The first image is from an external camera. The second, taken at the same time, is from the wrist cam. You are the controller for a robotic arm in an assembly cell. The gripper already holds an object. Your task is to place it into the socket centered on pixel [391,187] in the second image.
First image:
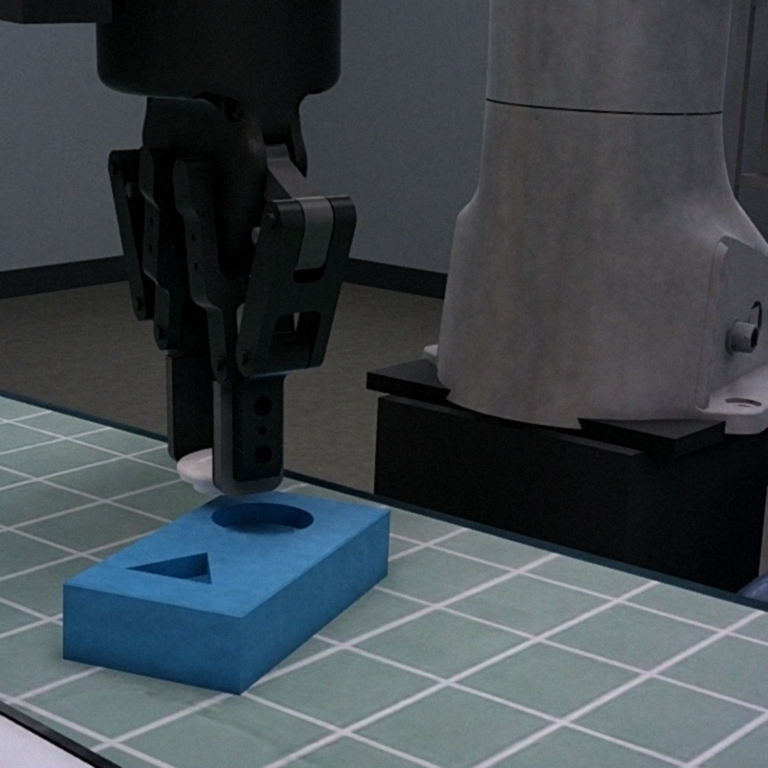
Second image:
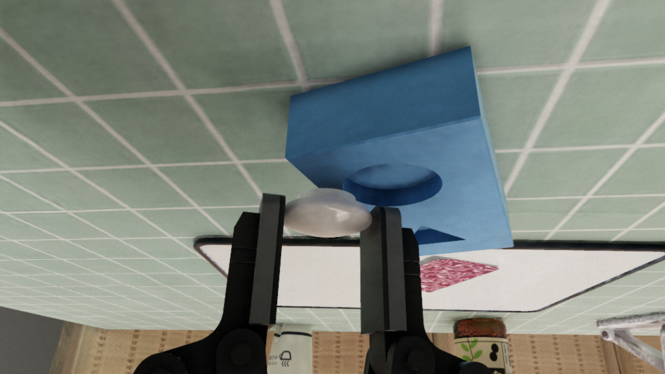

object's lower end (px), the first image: [222, 485]
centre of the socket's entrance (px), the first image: [262, 518]
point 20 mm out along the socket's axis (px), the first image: [264, 457]
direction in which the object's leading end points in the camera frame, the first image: [-0.01, 0.96, 0.27]
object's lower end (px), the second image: [326, 199]
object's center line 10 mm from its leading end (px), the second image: [325, 228]
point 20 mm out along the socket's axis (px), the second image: [393, 244]
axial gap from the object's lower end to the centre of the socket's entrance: 5 mm
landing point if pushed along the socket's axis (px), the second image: [326, 184]
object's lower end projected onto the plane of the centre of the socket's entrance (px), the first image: [222, 501]
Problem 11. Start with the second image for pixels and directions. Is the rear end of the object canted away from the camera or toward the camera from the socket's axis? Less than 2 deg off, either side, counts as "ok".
away
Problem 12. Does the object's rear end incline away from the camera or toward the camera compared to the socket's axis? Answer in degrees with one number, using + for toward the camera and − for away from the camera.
-3
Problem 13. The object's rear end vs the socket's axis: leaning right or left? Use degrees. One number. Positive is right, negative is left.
0
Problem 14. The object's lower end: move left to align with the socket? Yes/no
no
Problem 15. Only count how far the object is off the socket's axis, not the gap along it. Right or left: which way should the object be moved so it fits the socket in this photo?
right
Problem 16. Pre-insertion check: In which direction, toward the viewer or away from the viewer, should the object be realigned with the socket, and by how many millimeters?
Away from the viewer, 2 mm
